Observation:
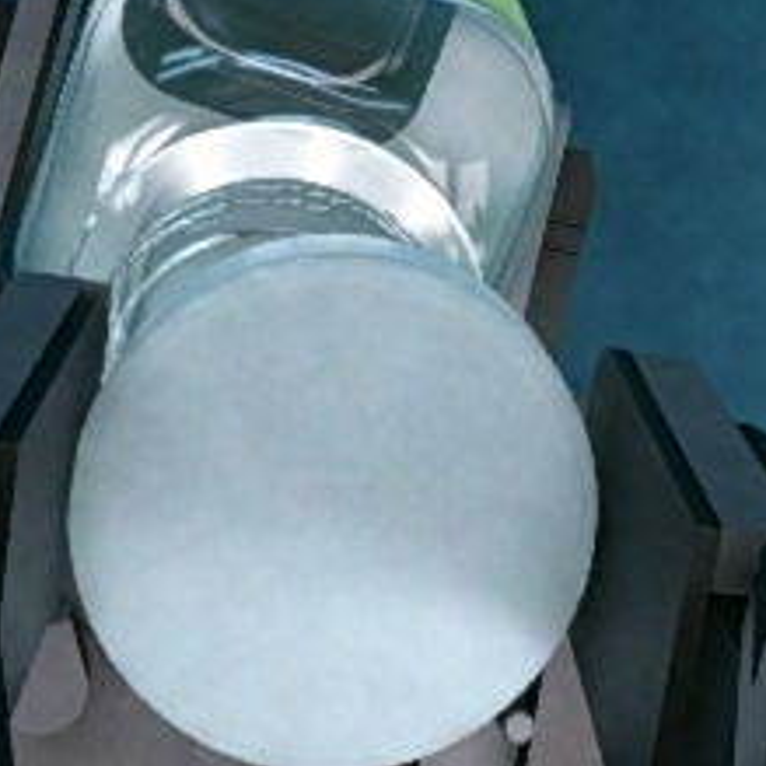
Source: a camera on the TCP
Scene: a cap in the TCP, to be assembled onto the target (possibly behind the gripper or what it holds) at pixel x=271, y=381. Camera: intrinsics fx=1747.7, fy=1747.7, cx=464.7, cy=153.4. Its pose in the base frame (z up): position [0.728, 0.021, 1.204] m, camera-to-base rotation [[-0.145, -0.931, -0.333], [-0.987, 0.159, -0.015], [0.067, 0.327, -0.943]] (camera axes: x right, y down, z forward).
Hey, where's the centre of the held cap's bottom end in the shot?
[334, 480]
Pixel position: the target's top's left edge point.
[101, 375]
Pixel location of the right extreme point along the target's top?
[439, 387]
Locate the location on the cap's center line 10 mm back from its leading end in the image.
[335, 512]
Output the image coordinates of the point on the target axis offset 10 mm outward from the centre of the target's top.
[267, 430]
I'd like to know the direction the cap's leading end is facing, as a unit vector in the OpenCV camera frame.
[-0.09, -0.05, 0.99]
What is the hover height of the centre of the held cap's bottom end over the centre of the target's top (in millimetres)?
32
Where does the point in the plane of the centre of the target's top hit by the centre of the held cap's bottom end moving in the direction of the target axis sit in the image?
[335, 313]
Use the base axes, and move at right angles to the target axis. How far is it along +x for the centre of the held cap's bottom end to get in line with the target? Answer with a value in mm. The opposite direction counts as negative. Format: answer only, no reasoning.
-6
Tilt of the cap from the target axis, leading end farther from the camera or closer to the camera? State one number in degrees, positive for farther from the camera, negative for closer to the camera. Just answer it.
16
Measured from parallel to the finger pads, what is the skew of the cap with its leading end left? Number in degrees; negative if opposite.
0
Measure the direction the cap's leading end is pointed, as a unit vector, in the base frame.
[-0.27, 0.06, -0.96]
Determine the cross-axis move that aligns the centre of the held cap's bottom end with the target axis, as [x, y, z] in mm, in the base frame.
[-6.1, 7.3, 0.0]
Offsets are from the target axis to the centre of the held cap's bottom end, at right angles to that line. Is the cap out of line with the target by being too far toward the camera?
Yes
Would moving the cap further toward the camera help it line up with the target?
No
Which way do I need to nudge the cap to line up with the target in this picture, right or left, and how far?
Left, 6 mm
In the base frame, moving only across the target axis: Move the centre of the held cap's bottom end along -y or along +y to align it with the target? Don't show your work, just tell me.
+y
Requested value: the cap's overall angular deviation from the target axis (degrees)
16
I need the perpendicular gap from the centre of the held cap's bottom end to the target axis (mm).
9
